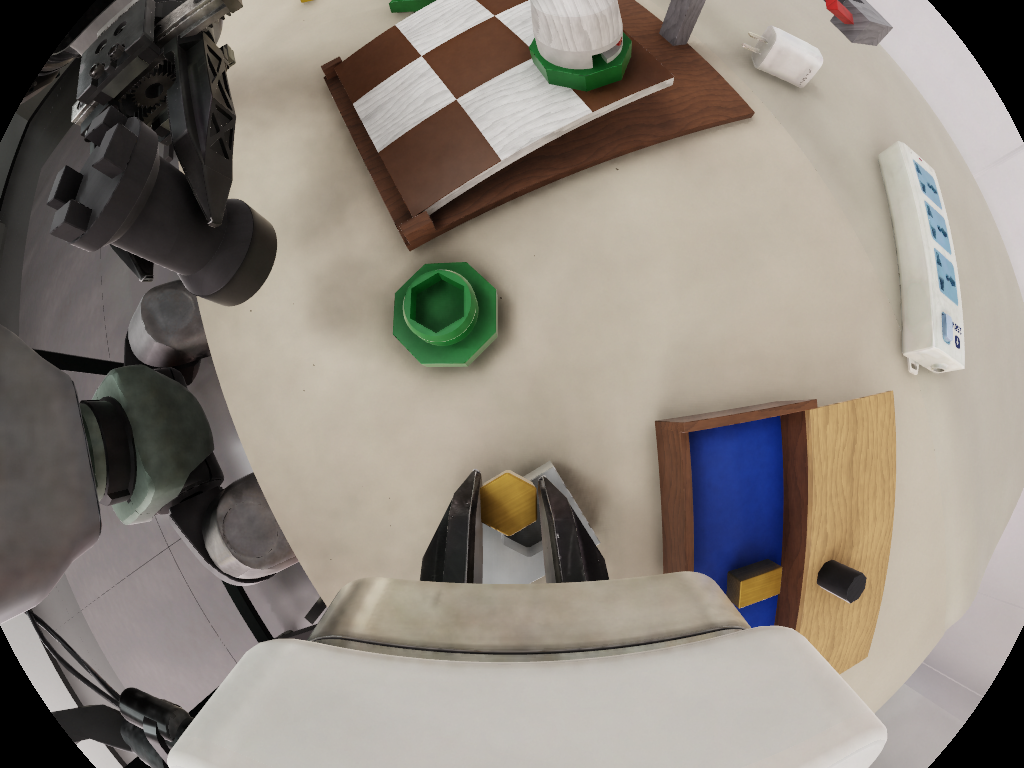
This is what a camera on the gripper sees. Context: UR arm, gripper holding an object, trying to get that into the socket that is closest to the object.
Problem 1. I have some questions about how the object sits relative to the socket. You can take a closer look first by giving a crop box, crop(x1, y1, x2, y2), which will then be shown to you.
crop(390, 410, 610, 630)
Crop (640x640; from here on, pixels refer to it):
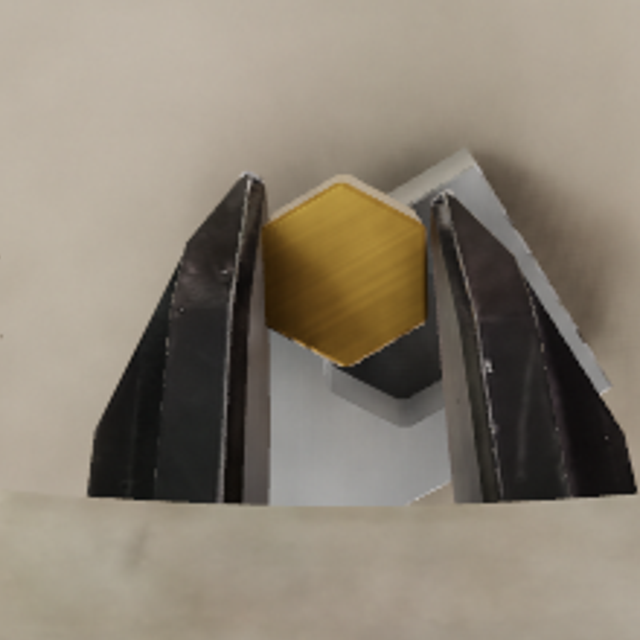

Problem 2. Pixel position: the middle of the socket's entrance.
[403, 345]

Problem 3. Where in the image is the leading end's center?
[344, 255]

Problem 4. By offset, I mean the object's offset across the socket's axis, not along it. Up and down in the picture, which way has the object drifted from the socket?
Up

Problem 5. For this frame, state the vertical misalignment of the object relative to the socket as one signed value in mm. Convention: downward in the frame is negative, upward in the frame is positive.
+14.0 mm

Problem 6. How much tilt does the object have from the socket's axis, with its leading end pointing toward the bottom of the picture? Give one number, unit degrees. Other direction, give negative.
5.8

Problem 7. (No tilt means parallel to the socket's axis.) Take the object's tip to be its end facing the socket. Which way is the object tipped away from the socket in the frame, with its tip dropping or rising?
dropping

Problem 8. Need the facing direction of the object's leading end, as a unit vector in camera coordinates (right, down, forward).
[0.00, 0.17, 0.99]

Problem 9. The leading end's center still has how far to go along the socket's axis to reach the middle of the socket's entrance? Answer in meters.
0.0034 m

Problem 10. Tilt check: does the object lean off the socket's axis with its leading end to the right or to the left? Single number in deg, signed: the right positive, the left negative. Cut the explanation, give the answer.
-0.7

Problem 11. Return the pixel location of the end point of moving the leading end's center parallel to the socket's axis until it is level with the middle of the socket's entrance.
[345, 250]
